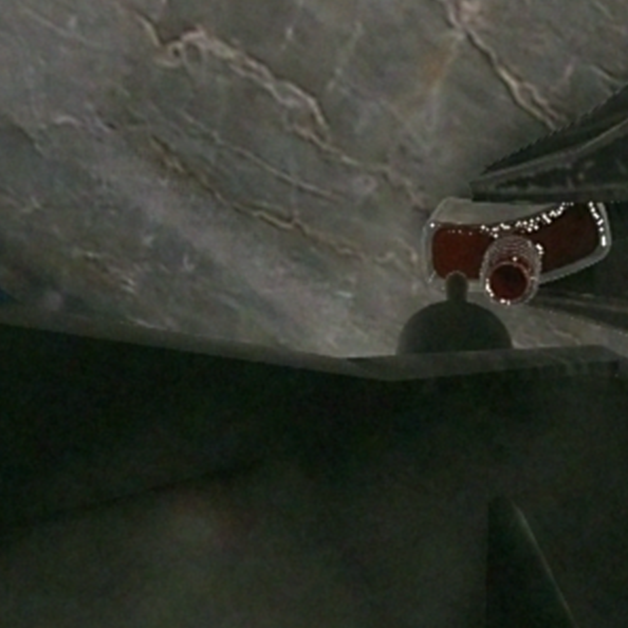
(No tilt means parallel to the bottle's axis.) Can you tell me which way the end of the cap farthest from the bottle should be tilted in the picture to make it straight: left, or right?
Left

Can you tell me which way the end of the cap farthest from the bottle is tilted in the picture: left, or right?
Right

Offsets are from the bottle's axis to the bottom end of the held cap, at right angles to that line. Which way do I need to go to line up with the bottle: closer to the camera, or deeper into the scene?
Deeper into the scene.

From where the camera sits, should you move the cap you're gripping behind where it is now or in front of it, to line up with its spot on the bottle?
Behind

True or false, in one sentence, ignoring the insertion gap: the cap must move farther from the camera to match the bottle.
True, it must move farther from the camera.

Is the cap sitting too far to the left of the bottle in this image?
Yes
